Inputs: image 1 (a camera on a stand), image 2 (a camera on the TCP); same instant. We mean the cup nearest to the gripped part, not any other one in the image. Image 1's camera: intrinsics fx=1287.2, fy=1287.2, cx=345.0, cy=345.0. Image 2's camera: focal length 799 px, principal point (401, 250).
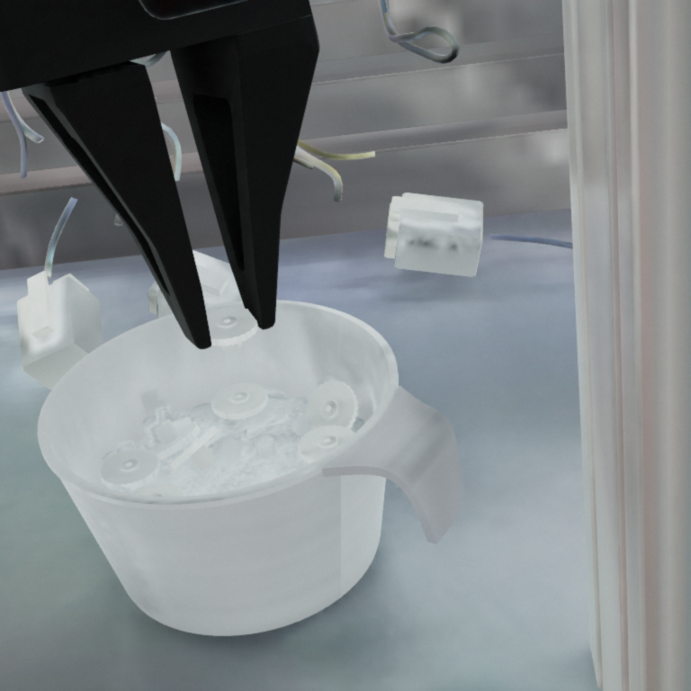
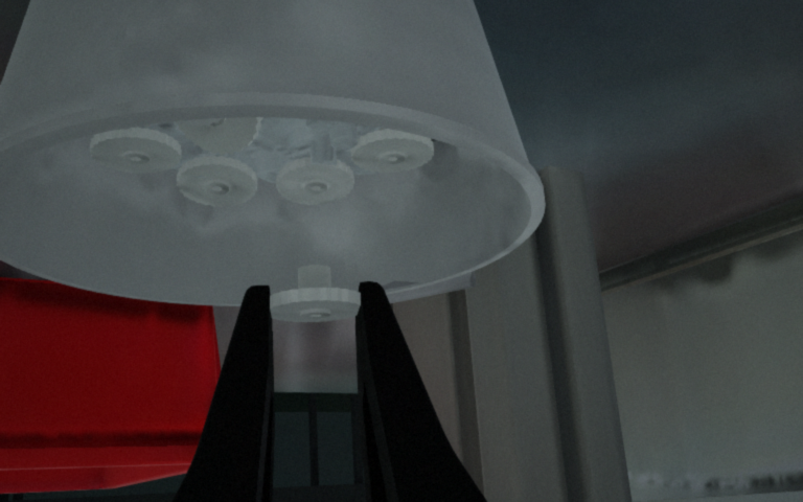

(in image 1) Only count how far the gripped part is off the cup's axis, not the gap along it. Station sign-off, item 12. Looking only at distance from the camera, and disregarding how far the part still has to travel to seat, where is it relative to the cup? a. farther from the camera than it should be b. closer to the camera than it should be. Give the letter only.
a

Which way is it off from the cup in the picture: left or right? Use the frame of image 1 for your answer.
Right
